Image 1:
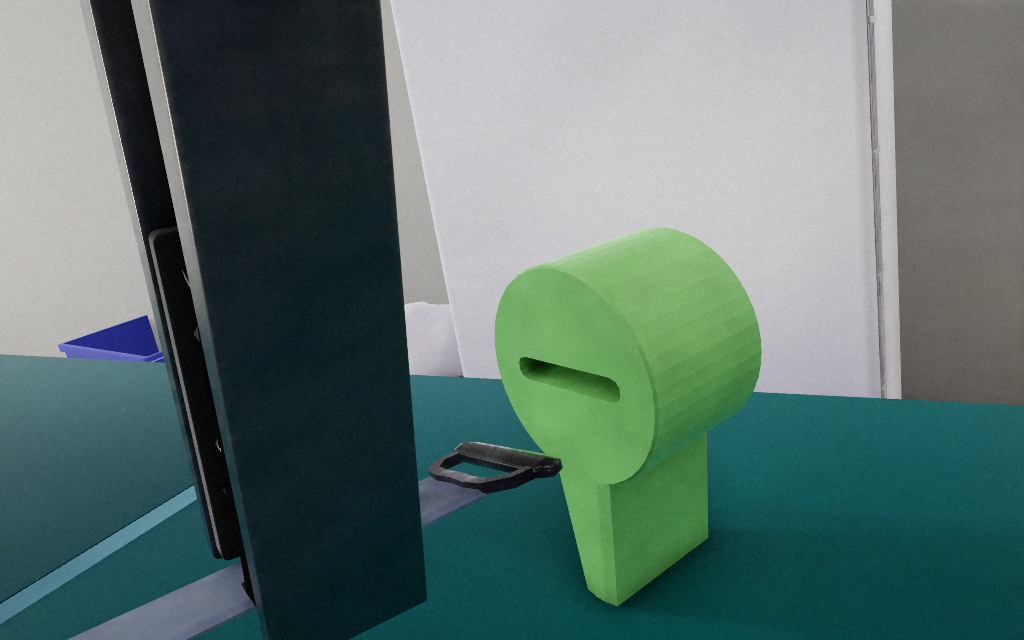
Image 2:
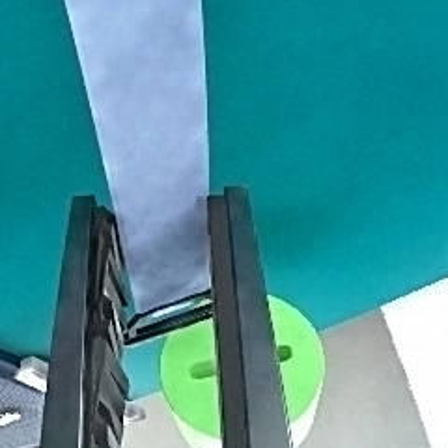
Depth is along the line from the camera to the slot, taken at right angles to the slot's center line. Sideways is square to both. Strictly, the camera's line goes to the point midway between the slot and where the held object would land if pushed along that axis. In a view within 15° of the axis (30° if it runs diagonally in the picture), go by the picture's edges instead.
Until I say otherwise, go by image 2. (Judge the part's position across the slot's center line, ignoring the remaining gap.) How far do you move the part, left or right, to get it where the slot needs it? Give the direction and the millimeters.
14.1 mm right
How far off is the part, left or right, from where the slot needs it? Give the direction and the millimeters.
14.1 mm left
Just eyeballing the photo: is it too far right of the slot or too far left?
It's too far left.
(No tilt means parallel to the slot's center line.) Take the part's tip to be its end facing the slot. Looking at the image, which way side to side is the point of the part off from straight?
Left
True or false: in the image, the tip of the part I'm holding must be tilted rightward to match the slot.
True
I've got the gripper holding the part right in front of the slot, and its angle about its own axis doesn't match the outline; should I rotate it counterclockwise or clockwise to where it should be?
Rotate it 10° clockwise.
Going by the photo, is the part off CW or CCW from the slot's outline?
It's off 10° CCW.
